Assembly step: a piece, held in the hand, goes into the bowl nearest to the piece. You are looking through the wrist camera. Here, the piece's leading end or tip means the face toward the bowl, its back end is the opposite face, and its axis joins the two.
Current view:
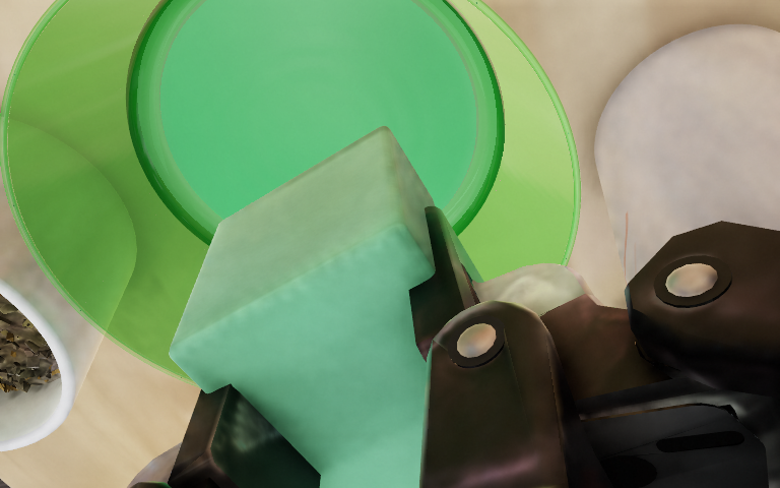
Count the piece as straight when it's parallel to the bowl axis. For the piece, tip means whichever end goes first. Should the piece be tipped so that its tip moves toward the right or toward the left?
Its tip should move toward the right.
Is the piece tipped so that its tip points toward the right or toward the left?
Its tip points toward the left.
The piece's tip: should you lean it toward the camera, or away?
toward
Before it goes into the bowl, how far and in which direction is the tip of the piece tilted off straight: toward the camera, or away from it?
9° away from the camera
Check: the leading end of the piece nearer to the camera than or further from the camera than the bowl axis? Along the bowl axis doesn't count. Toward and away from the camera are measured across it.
Further
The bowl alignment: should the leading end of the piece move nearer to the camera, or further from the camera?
Nearer
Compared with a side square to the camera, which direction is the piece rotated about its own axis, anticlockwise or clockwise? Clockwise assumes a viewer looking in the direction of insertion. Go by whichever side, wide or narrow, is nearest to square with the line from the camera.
Anticlockwise
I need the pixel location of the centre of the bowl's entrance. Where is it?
[295, 233]
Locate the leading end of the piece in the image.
[401, 314]
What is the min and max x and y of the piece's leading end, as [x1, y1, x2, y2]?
[216, 120, 553, 454]
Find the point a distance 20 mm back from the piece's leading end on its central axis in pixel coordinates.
[408, 379]
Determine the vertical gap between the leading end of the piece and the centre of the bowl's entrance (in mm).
12
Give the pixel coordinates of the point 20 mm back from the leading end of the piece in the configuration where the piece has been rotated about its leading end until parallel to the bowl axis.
[400, 391]
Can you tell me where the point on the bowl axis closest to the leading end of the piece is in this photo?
[286, 270]
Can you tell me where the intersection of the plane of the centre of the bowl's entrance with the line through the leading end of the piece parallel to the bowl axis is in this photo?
[401, 275]
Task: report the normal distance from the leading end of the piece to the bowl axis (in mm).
25
